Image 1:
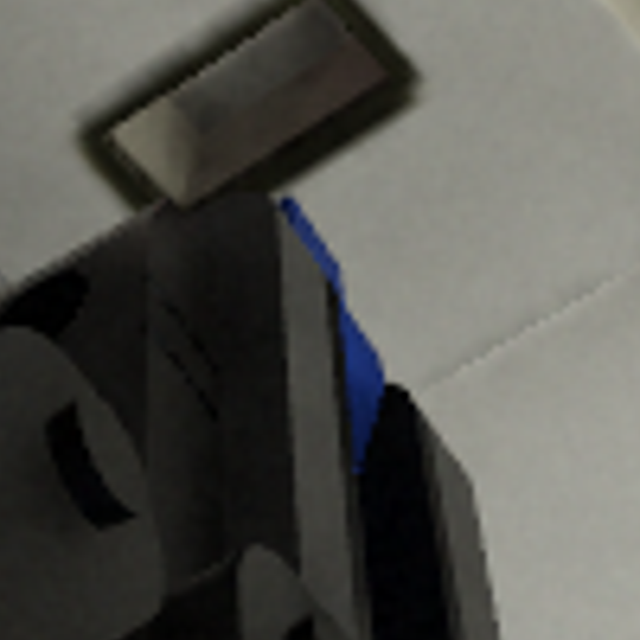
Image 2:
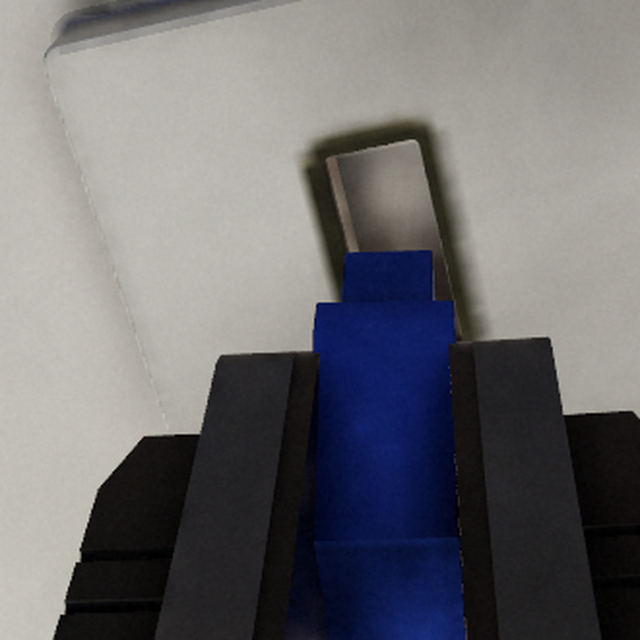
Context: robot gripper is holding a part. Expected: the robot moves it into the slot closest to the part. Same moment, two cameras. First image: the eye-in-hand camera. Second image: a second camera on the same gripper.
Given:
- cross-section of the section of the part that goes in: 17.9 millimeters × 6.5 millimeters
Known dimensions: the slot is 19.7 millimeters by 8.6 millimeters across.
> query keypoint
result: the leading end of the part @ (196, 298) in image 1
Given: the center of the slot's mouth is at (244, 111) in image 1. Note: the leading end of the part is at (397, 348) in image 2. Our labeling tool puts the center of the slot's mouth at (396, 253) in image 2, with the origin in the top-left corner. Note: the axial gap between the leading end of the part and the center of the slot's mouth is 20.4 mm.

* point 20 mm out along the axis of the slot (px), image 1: (197, 292)
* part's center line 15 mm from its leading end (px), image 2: (394, 477)
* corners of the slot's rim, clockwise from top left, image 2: (325, 160), (421, 140), (462, 340), (373, 358)
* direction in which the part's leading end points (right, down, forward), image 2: [-0.01, -0.62, 0.79]
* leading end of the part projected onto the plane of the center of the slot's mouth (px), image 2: (394, 252)
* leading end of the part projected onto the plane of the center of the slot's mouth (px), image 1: (244, 114)

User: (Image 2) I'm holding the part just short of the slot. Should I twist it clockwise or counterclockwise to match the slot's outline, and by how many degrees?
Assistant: Counterclockwise, 8 degrees.

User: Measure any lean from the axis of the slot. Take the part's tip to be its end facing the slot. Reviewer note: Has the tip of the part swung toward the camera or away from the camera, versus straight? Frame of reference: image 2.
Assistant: The tip has swung 10° toward the camera.

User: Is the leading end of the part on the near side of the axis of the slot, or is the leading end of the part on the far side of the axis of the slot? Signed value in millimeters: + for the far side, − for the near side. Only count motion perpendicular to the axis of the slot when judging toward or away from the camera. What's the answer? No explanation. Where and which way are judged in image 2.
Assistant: 0

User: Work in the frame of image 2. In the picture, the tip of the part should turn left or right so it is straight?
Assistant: left

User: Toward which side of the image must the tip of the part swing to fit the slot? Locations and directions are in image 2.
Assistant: Left

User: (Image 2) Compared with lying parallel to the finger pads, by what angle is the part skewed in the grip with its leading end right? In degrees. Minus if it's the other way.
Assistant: 0
